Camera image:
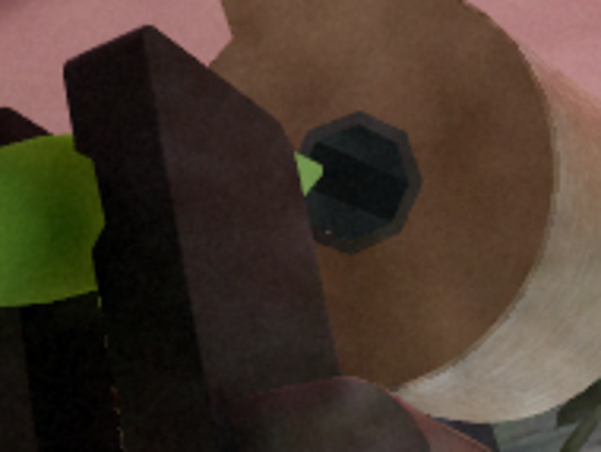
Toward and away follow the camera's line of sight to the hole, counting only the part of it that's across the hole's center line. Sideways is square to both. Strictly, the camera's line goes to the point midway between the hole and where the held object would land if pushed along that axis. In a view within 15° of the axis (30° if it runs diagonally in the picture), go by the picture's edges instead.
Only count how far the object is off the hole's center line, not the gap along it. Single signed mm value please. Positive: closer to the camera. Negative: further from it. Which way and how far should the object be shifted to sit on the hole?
-1.8

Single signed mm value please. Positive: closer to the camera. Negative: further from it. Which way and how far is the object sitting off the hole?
1.8

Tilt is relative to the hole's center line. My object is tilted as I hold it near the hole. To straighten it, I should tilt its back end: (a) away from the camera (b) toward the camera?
a

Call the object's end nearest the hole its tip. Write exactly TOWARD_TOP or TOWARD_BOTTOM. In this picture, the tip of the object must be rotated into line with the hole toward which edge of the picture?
TOWARD_BOTTOM

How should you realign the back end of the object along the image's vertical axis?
Tilt it up

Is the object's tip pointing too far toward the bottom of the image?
No
